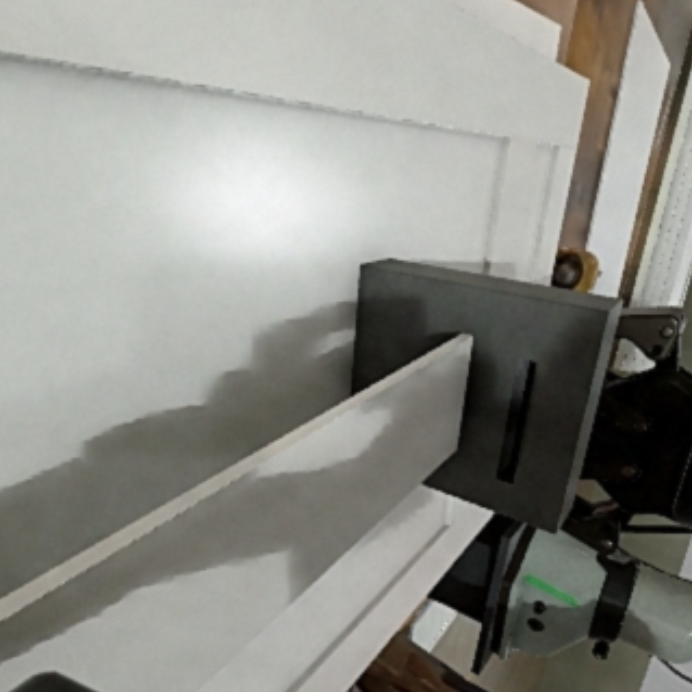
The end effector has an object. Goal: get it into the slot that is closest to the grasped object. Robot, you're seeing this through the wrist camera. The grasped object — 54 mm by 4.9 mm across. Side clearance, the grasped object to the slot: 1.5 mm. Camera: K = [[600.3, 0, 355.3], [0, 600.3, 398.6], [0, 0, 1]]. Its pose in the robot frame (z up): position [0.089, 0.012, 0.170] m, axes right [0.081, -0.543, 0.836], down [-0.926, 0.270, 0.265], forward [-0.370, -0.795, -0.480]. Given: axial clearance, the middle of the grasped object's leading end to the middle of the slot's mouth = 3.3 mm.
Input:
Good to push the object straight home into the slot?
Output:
Not yet. Move the object 24.8 mm to the right and 9.6 mm toward the bottom of the picture. Then guide it straight in.

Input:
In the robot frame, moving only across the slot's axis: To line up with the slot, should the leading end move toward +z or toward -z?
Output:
+z

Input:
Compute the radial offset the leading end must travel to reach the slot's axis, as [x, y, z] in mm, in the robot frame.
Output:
[-7.5, -0.1, 25.5]

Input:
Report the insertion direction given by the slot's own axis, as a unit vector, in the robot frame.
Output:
[0.02, -1.00, 0.00]

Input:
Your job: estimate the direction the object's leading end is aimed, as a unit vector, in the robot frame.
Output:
[0.05, -1.00, -0.01]

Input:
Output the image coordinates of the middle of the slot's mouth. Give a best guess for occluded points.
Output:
[515, 423]

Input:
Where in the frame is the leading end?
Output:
[459, 393]

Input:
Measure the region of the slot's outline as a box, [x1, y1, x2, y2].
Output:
[496, 357, 537, 484]

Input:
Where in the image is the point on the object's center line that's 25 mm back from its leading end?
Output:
[434, 412]

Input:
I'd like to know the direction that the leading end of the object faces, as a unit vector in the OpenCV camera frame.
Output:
[0.54, -0.32, 0.78]

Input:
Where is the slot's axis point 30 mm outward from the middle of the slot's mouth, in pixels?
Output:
[489, 448]

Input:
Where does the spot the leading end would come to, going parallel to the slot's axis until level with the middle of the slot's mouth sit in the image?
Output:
[462, 391]
